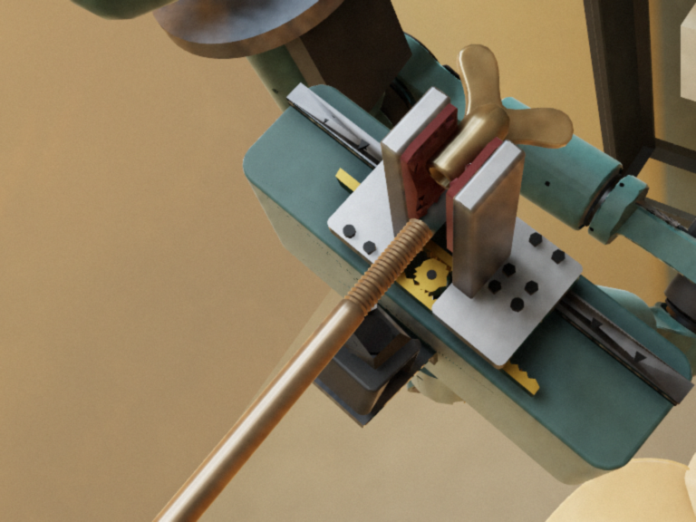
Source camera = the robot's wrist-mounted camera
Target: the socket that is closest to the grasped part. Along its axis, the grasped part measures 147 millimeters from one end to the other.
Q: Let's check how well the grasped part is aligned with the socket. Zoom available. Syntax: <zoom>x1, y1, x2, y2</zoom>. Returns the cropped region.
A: <zoom>290, 130, 520, 360</zoom>
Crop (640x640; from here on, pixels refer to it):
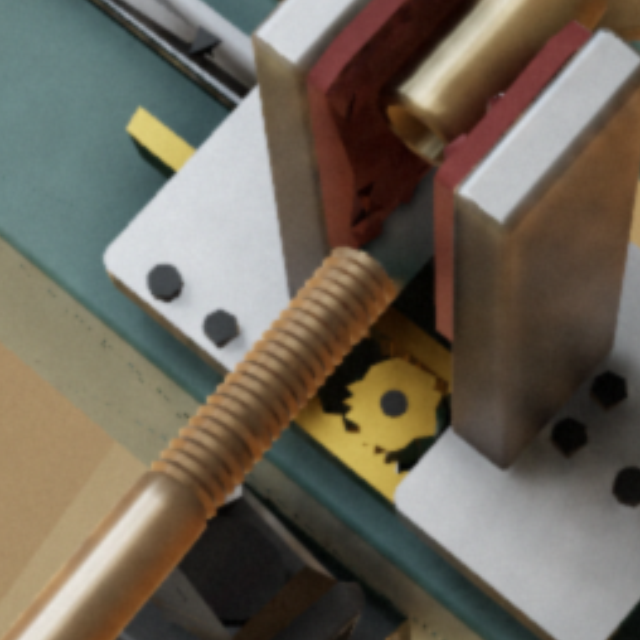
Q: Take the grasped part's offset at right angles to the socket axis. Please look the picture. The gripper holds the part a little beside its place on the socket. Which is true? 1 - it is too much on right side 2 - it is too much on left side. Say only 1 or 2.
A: 1
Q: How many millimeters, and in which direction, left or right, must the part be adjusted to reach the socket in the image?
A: 4 mm, left
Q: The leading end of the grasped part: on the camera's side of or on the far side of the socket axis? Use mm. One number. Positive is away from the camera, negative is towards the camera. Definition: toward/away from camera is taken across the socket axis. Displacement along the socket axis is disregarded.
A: 3
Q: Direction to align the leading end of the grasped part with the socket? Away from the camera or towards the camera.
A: Towards
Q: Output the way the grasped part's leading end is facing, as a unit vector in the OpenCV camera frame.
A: [0.61, -0.70, 0.36]
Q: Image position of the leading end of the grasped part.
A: x=368, y=268
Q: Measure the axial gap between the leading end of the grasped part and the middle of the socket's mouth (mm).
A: 10 mm
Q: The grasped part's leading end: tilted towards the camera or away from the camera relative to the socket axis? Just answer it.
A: Away
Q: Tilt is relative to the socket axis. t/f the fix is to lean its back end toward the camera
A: false
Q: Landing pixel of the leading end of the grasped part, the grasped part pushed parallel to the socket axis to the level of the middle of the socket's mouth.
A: x=451, y=176
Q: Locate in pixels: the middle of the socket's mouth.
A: x=418, y=134
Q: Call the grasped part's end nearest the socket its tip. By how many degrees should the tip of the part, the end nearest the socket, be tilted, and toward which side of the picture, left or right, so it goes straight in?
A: 2° to the right
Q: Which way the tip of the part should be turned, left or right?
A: It should be turned to the right.
